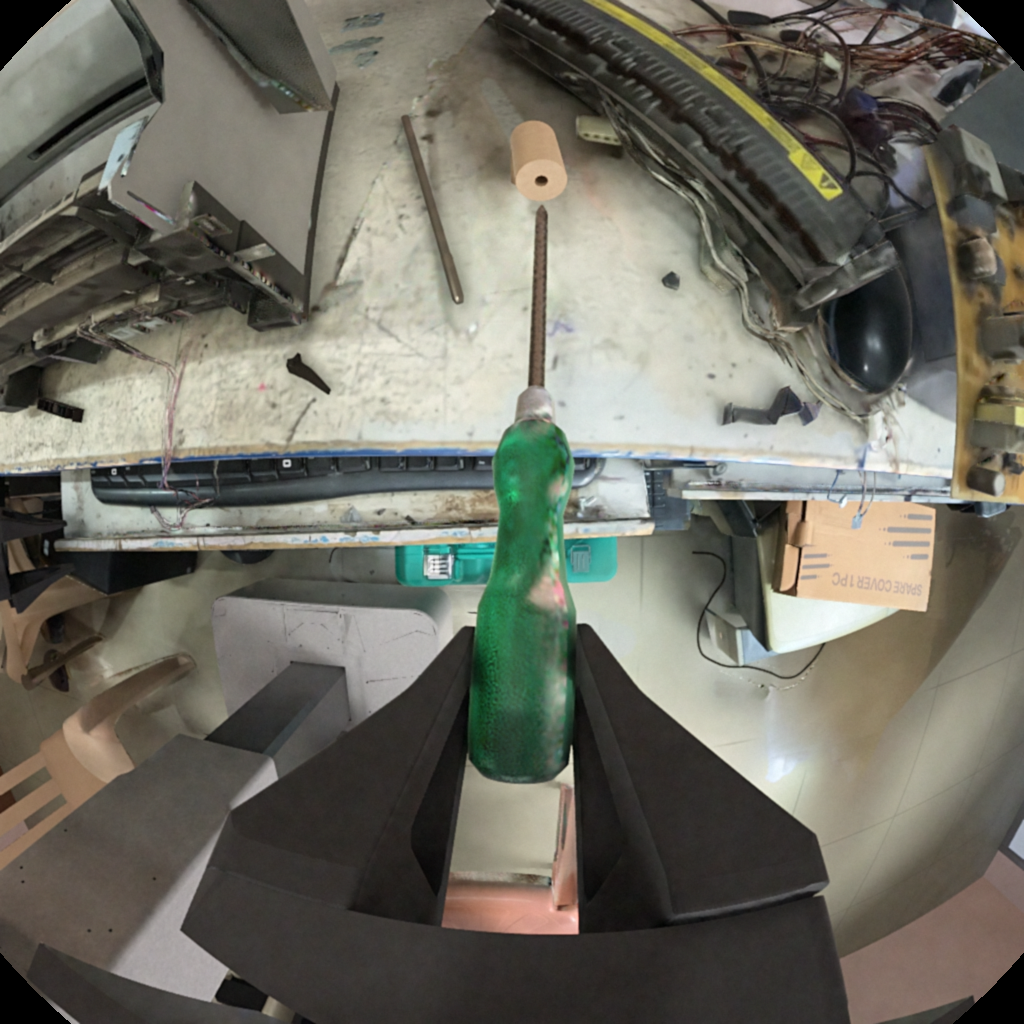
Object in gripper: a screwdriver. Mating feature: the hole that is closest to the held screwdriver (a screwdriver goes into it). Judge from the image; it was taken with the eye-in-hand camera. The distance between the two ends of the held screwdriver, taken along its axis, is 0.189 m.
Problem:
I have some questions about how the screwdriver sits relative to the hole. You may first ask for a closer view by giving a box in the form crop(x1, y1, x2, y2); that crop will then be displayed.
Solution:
crop(480, 160, 600, 280)
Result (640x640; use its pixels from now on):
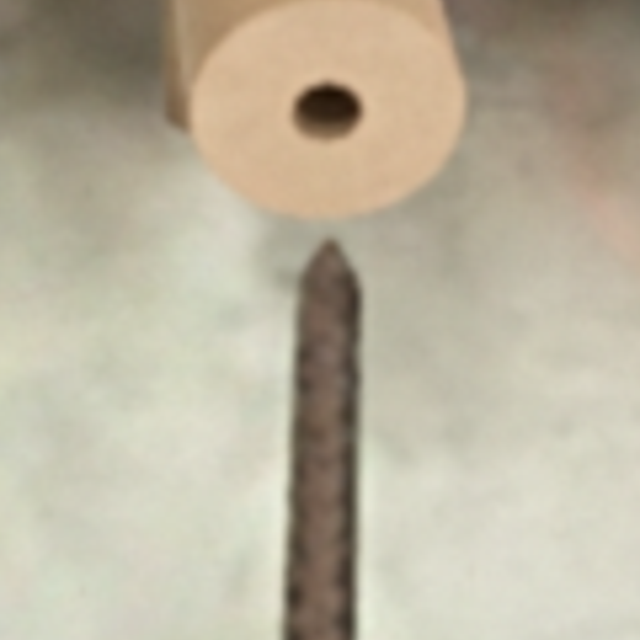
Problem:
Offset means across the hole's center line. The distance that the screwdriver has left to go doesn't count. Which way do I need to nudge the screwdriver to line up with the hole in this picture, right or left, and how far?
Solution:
Right, 1.7 mm
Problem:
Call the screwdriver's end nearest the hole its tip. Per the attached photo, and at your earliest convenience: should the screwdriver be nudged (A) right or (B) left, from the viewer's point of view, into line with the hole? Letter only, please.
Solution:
A
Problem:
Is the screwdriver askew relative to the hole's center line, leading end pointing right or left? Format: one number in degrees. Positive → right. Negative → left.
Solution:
6
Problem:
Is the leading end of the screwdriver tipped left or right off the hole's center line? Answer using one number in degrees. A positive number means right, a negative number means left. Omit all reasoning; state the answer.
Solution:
6
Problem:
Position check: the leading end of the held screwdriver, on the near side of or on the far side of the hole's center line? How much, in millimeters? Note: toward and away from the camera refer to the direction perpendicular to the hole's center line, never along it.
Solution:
Near side, 0.7 mm
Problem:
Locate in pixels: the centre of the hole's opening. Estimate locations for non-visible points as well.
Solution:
(327, 112)
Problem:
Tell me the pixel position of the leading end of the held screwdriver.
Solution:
(329, 246)
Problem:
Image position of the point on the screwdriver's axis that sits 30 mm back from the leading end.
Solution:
(323, 493)
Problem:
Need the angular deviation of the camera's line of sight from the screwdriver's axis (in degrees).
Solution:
34°
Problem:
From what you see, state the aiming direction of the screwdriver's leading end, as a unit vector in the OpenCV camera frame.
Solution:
[0.05, -0.95, 0.31]
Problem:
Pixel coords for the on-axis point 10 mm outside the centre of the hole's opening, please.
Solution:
(338, 173)
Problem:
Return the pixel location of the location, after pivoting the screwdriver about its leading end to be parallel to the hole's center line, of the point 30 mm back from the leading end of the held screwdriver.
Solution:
(369, 487)
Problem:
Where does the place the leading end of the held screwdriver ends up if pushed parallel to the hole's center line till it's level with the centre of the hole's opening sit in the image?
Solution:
(304, 107)
